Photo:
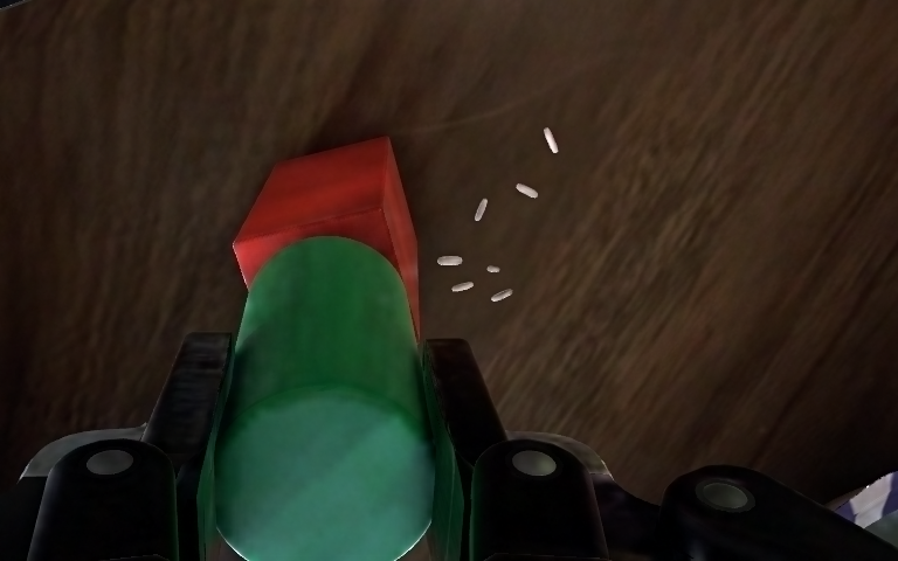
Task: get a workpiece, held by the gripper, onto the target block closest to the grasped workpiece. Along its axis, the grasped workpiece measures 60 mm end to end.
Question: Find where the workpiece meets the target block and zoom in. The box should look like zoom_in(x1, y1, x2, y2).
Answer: zoom_in(140, 130, 560, 550)
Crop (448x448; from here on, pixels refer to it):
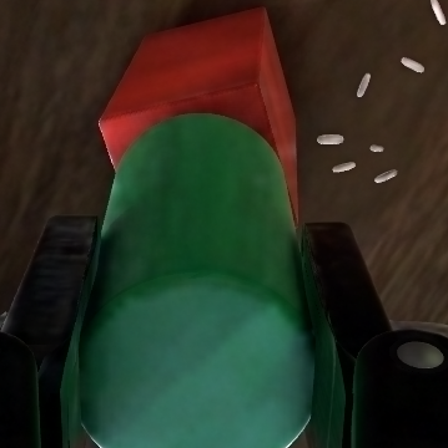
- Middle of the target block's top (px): [200, 176]
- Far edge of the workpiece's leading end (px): [185, 265]
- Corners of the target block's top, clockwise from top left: [95, 120], [258, 81], [300, 229], [146, 265]
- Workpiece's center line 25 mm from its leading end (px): [200, 256]
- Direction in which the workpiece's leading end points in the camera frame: [-0.12, -0.36, 0.93]
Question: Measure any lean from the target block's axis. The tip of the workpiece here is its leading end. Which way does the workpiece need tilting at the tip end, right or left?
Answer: Right
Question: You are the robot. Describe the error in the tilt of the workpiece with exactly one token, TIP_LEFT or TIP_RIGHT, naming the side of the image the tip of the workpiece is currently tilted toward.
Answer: TIP_LEFT
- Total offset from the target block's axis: 0.5 mm
